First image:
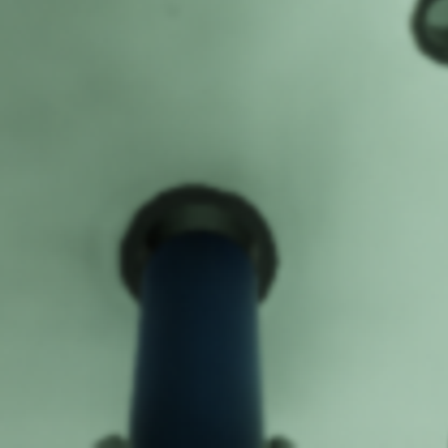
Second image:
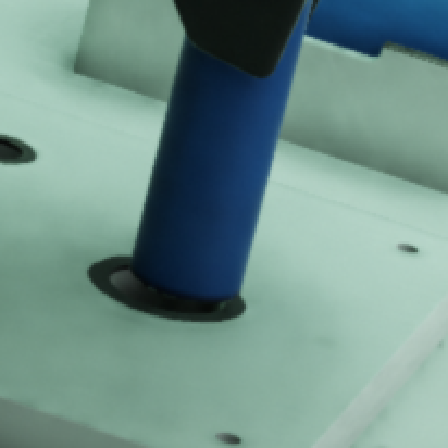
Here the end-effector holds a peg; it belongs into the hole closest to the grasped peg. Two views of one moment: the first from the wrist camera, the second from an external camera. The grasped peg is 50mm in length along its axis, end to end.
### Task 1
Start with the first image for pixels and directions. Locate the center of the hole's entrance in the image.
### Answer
(199, 260)
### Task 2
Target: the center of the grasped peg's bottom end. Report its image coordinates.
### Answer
(199, 280)
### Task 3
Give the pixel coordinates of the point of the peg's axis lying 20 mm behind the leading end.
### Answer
(197, 376)
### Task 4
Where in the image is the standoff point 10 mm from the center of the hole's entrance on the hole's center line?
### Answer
(198, 304)
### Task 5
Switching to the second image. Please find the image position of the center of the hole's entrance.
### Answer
(168, 288)
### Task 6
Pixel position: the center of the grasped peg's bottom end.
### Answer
(184, 281)
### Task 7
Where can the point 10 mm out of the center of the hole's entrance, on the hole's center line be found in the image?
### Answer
(184, 223)
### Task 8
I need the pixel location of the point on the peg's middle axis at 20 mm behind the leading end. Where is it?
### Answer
(216, 150)
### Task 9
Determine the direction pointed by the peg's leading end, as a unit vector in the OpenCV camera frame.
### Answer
[-0.24, 0.91, 0.35]
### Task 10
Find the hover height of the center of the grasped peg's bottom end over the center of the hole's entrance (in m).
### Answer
0.0017 m
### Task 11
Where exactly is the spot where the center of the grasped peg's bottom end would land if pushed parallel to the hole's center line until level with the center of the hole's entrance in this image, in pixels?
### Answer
(181, 292)
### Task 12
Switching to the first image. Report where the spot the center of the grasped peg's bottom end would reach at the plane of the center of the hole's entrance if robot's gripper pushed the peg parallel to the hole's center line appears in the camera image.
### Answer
(199, 273)
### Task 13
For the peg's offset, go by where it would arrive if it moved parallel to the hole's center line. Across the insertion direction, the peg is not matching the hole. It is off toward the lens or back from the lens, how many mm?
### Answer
Back from the lens, 2.0 mm.
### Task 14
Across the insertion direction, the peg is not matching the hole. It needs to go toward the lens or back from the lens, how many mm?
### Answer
Toward the lens, 2.0 mm.
